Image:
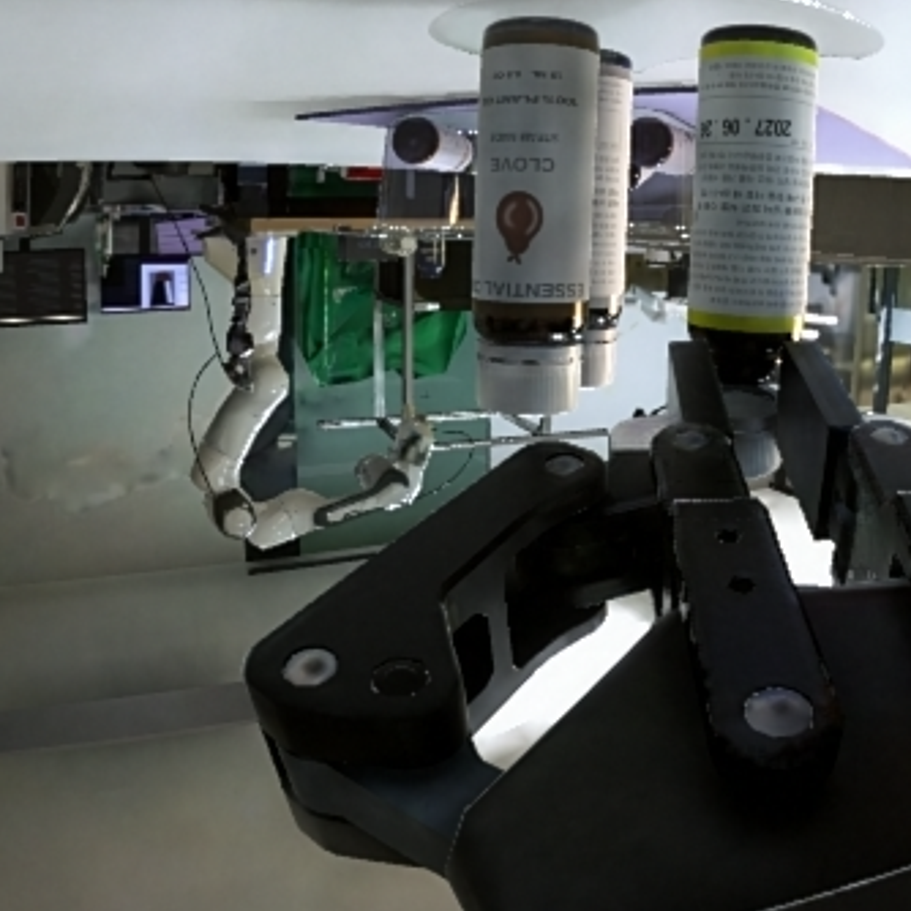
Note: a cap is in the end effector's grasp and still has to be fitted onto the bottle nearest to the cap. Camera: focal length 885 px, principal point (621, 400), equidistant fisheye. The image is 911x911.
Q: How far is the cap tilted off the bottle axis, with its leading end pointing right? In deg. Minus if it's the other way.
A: -0.3
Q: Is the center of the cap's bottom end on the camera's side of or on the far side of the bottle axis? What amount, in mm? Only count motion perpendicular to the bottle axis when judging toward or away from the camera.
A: Can't tell exactly from this view: probably between 12.0 mm to the camera's side and 2.0 mm to the far side. I'd look again from closer, or from another side.
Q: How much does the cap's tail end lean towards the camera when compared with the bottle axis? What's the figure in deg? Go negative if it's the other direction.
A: -10.6
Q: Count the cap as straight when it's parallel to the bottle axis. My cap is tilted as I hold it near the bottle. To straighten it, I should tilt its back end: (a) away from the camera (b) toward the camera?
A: b
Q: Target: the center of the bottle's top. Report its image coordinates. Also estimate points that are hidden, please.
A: (742, 378)
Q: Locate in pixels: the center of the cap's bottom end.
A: (735, 397)
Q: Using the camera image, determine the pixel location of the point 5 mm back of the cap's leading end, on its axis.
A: (733, 419)
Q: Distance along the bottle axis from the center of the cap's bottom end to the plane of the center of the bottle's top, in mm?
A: 3.8 mm
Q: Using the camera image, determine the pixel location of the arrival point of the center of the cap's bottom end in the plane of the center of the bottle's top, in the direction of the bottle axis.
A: (736, 379)
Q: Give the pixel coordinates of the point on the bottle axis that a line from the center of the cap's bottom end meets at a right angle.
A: (740, 396)
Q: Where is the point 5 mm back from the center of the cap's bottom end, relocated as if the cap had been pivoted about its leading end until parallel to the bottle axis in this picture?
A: (733, 421)
